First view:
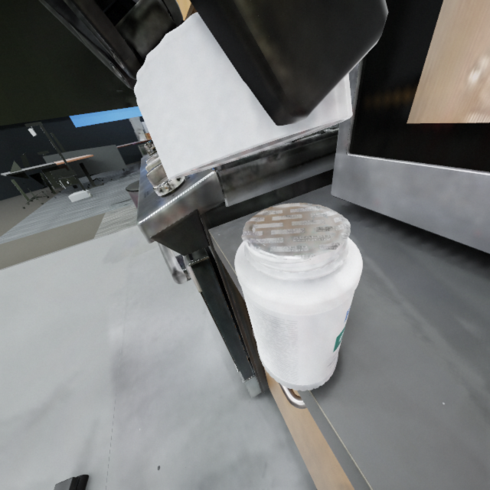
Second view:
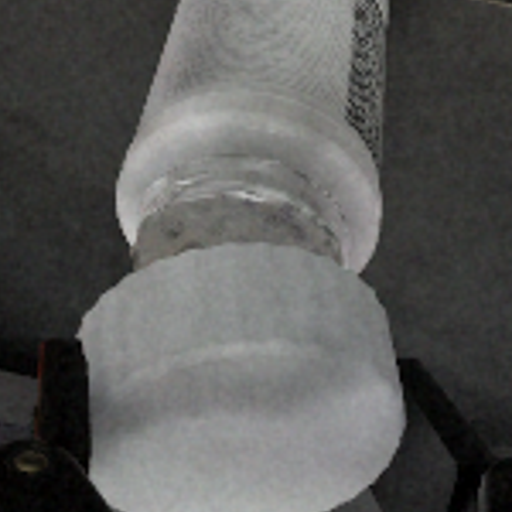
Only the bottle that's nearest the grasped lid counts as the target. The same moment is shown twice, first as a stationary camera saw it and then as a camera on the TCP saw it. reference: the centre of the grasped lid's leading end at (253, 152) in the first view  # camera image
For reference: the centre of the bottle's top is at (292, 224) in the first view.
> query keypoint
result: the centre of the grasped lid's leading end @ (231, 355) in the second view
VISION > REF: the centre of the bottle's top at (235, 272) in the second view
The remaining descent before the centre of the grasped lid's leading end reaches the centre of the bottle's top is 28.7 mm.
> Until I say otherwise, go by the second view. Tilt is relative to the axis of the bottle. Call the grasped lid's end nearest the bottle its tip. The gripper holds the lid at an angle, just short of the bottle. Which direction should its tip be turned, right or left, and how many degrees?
Right, 14 degrees
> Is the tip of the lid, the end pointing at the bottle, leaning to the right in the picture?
No
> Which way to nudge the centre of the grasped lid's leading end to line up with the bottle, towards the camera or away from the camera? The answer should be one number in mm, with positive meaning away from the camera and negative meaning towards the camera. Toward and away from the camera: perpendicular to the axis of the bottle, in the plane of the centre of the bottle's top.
12
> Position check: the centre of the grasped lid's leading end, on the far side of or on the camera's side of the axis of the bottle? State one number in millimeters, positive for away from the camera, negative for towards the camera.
-12
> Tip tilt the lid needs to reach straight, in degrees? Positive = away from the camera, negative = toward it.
-2°
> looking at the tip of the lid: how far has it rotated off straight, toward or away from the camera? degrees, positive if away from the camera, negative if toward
+2°
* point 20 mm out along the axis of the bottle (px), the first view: (291, 172)
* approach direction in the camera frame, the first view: [0.16, 0.80, 0.58]
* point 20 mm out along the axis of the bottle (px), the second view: (218, 355)
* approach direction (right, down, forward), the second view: [0.25, -0.70, 0.67]
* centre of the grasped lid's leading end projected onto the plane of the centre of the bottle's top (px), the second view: (255, 230)
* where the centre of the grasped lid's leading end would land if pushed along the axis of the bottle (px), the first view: (263, 232)
